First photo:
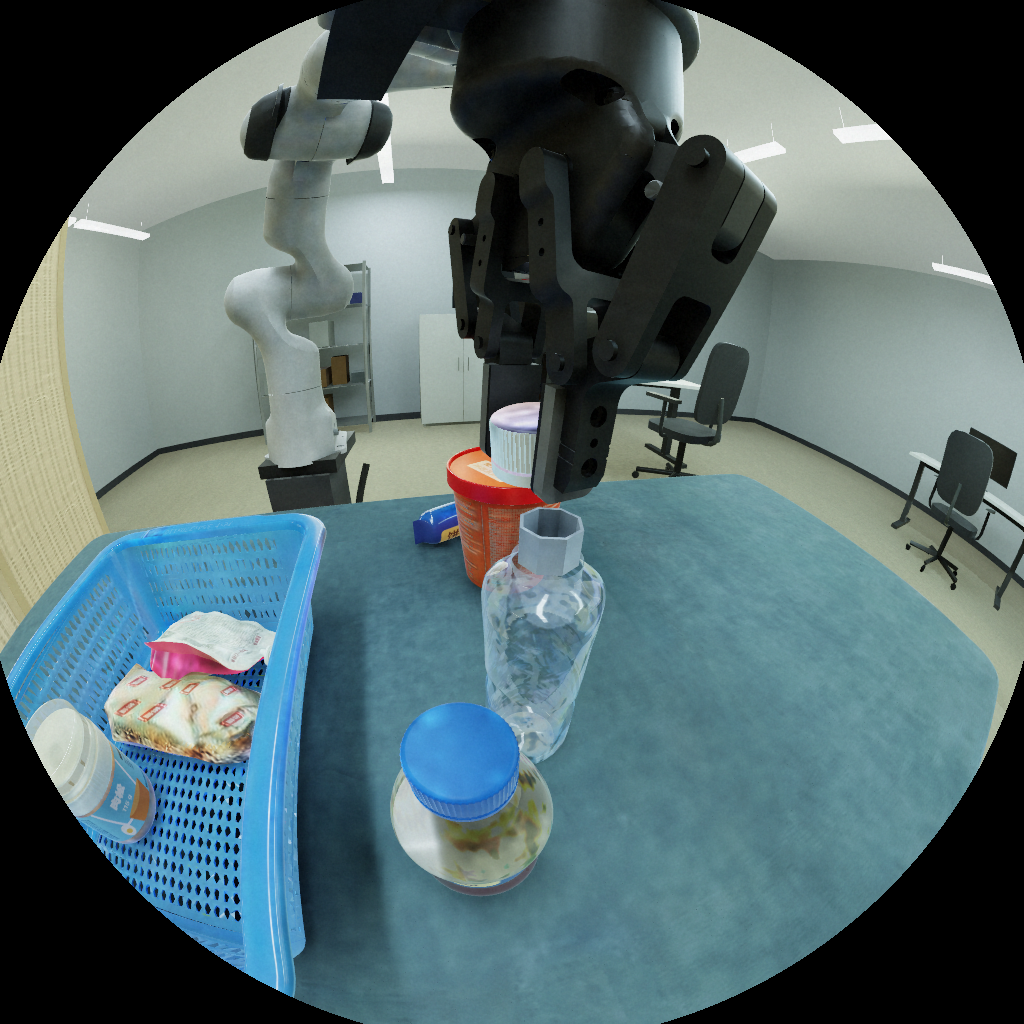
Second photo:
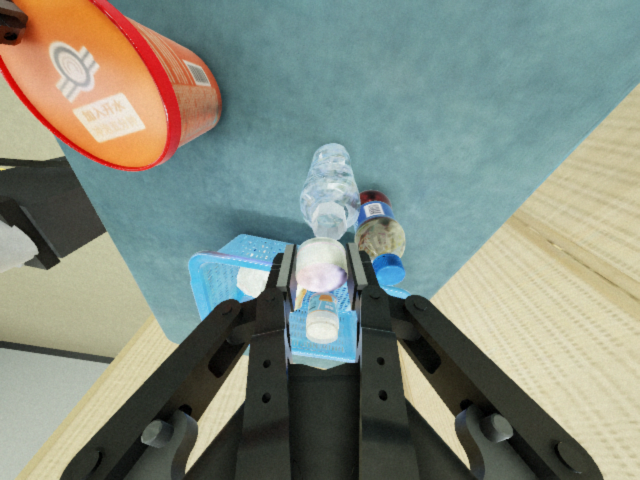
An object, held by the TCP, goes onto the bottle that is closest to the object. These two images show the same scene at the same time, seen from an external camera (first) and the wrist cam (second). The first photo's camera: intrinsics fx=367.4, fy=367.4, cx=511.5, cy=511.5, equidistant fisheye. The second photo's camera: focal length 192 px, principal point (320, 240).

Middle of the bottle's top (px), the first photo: (551, 522)
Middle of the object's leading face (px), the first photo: (535, 465)
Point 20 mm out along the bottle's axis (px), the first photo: (555, 475)
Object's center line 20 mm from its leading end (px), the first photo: (534, 415)
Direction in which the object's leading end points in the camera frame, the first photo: [0.05, 0.81, 0.58]
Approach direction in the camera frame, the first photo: [-0.03, 0.88, 0.47]
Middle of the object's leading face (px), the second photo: (321, 254)
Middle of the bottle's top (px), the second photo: (329, 227)
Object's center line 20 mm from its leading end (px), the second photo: (321, 279)
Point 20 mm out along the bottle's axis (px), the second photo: (328, 244)
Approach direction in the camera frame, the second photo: [0.06, -0.60, 0.80]
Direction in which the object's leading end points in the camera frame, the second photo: [-0.02, -0.70, 0.71]
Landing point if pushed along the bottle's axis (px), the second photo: (322, 234)
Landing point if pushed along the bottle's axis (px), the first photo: (531, 520)
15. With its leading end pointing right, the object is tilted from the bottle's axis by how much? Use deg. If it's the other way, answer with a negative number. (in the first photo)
4
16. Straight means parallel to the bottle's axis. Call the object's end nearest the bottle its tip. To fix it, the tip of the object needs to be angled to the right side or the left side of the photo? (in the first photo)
It needs to be angled to the left side.
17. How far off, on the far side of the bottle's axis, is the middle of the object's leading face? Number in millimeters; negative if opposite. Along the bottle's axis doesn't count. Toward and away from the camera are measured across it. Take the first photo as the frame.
0.3
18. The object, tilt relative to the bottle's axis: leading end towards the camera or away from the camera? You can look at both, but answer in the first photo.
Away
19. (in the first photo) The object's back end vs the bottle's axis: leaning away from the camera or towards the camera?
Towards
